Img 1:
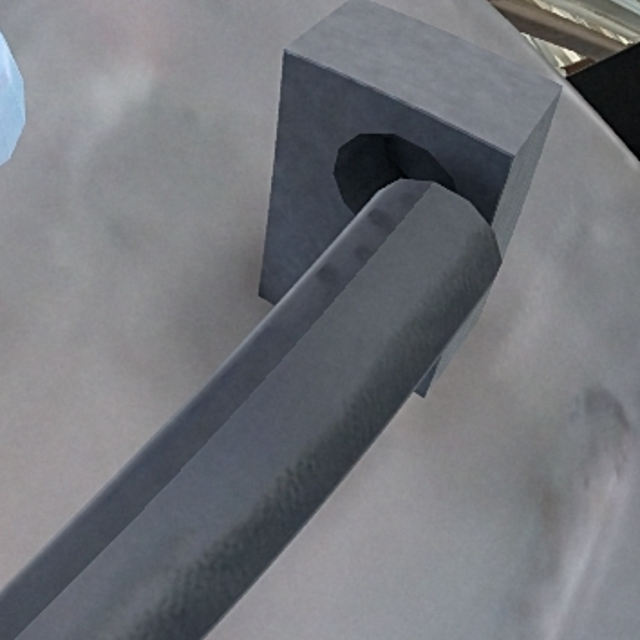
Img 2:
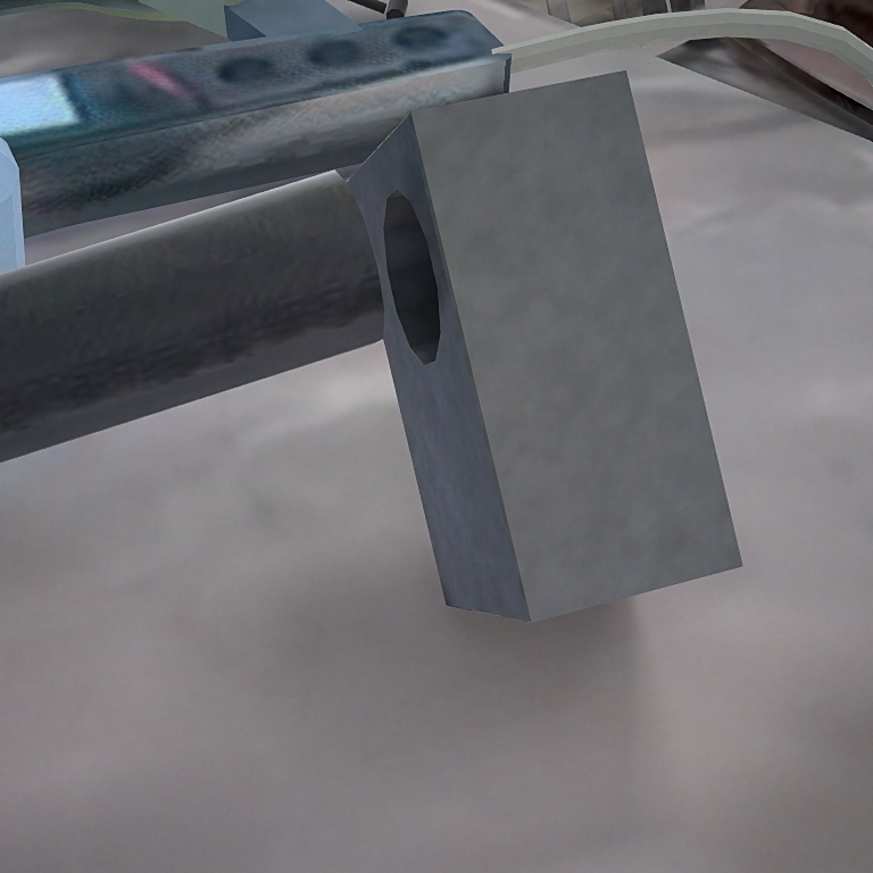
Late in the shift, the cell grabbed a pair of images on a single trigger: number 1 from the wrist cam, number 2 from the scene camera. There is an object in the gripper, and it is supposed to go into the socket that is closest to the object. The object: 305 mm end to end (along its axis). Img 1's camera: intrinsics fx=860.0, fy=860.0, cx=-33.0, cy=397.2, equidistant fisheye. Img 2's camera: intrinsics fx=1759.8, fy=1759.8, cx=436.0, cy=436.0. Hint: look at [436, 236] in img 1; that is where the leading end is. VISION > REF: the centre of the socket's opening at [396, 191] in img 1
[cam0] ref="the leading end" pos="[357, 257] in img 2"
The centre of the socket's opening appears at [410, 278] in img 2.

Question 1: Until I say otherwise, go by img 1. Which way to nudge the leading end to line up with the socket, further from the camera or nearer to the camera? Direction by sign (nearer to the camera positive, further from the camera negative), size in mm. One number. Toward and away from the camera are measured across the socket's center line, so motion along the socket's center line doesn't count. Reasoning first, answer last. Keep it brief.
Img 1: leading end at [436, 236], socket at [396, 191]
Img 2: leading end at [357, 257], socket at [410, 278]
Let g be the gap along the axis, d the offset away from img 1's camera, and s the offset to the right in img 1
s ≈ 15.8 mm
In img 1 it looks 1.0 mm out along the axis: 0.67 g + 0.75 d - 0.04 s = 1.0
In img 2 it looks 9.2 mm out along the axis: 0.97 g + 0.06 d - 0.23 s = 9.2
Solving: g = 13.9 mm, d = -10.2 mm
So: -10.2

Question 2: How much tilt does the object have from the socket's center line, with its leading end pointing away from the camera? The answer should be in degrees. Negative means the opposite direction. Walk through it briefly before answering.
Leading end at [436, 236]
50 mm back along its center line: [335, 363]
If it were straight, that would be at [341, 352]
The difference has a component of 12.6 px further from the camera
At about 2.69 px/mm, that's 12.6 / 2.69 = 4.7 mm
Its rear end leans asin(4.7 / 50) = 5° that way, so its leading end points nearer to the camera
So: -5
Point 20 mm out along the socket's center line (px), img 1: [362, 228]
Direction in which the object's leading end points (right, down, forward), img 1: [0.71, -0.66, 0.23]
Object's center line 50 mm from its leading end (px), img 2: [109, 335]
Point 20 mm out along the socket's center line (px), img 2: [317, 298]
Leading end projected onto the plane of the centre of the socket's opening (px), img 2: [425, 243]
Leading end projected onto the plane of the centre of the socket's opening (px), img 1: [457, 209]

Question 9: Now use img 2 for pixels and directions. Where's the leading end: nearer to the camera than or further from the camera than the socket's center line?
Nearer

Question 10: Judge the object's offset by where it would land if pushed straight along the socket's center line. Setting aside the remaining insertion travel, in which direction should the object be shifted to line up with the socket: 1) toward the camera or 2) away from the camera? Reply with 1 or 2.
2
